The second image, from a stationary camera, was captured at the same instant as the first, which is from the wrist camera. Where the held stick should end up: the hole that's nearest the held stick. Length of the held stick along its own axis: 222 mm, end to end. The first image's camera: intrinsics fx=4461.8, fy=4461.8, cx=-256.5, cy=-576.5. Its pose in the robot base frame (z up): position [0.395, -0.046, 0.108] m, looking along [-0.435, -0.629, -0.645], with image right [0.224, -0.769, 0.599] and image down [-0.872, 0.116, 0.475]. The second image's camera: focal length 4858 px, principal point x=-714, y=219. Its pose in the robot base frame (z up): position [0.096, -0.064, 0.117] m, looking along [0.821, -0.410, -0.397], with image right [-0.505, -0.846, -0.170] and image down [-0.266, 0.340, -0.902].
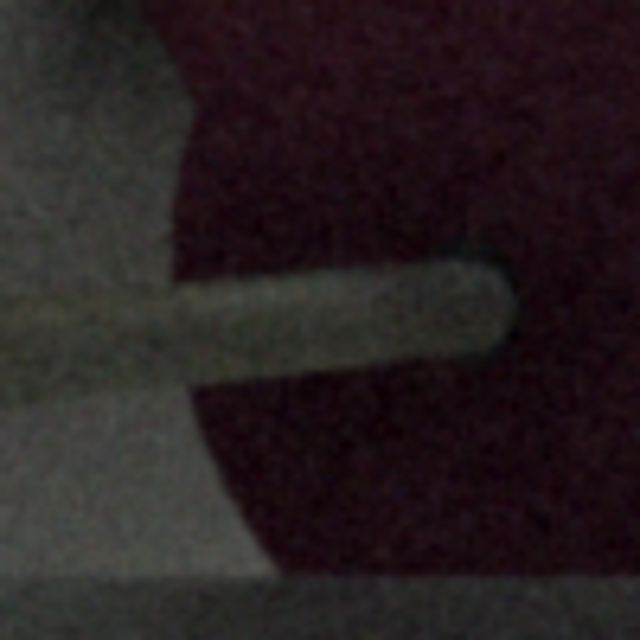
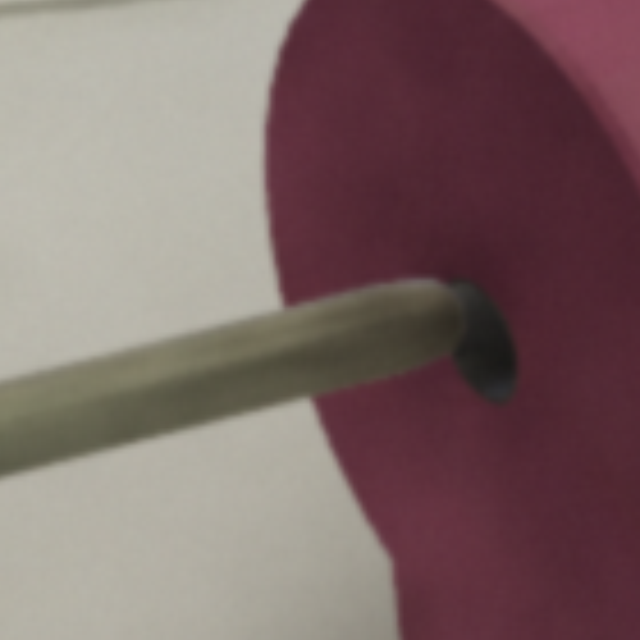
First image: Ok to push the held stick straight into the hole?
Not yet. Swing the held stick's tail end 2° toward the bottom of the picture and 5° further from the camera, pivoting on its leading end. Move the held stick 1.8 mm further from the camera. Then guide it straight in.

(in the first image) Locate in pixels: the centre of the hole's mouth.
x=470, y=301

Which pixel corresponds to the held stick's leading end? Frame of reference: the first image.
x=489, y=303

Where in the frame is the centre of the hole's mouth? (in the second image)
x=479, y=341

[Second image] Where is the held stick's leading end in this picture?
x=451, y=312

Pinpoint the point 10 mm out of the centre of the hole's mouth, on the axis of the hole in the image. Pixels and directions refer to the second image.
x=307, y=401

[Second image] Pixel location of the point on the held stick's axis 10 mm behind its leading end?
x=270, y=359

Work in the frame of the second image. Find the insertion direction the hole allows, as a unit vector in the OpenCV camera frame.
[0.92, -0.29, 0.27]

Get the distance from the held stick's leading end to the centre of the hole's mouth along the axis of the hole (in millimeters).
0.8

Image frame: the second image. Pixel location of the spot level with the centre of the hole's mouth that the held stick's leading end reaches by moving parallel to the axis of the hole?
x=465, y=308

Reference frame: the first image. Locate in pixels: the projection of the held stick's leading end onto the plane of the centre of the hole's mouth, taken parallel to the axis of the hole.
x=498, y=301
